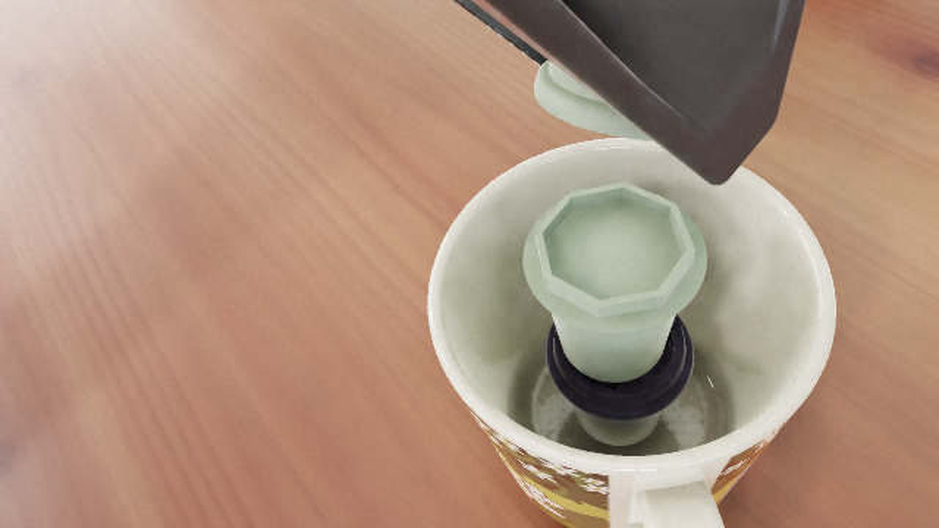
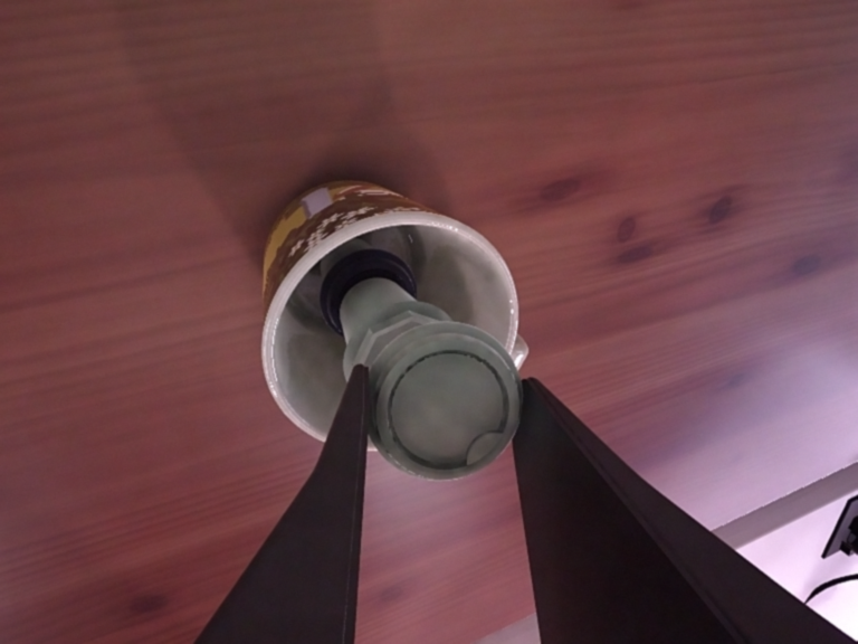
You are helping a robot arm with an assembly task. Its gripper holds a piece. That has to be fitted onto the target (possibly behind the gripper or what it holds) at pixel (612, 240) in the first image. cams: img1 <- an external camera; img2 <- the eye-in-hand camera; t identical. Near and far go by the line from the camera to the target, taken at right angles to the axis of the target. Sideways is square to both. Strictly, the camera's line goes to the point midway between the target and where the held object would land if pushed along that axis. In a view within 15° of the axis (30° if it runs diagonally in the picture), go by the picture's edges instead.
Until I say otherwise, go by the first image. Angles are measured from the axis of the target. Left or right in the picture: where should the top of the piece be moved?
Left

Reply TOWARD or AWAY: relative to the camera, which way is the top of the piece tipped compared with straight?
AWAY

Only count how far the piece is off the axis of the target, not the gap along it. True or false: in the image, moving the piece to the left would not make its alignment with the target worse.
True

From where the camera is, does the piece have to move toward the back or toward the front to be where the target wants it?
front

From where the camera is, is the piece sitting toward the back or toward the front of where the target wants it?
back
